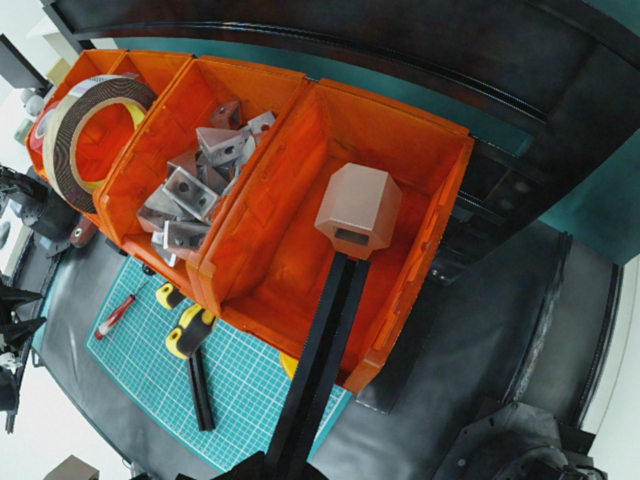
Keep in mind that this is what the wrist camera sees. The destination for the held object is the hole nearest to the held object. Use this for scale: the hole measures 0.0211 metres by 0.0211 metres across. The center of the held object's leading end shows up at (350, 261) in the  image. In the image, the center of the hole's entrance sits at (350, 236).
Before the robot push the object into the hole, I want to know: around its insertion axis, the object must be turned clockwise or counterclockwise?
Counterclockwise
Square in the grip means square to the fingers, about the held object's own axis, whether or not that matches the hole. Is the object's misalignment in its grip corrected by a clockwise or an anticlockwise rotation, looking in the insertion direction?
Clockwise
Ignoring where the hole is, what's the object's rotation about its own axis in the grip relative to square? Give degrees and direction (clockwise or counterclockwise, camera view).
9° counterclockwise
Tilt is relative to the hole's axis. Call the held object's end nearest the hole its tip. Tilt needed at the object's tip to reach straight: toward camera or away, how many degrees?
Toward, 6°
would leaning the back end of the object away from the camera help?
yes
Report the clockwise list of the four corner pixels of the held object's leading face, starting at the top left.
(335, 250), (371, 262), (364, 272), (332, 261)
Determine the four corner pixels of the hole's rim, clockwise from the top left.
(332, 225), (369, 235), (367, 246), (334, 237)
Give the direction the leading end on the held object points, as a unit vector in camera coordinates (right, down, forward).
[0.31, -0.88, 0.36]
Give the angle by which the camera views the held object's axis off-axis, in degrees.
71
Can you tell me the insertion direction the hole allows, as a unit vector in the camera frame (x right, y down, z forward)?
[0.31, -0.91, 0.26]
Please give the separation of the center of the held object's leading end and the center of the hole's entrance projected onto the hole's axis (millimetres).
14.8
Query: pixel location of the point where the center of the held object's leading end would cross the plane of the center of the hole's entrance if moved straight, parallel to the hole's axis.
(358, 237)
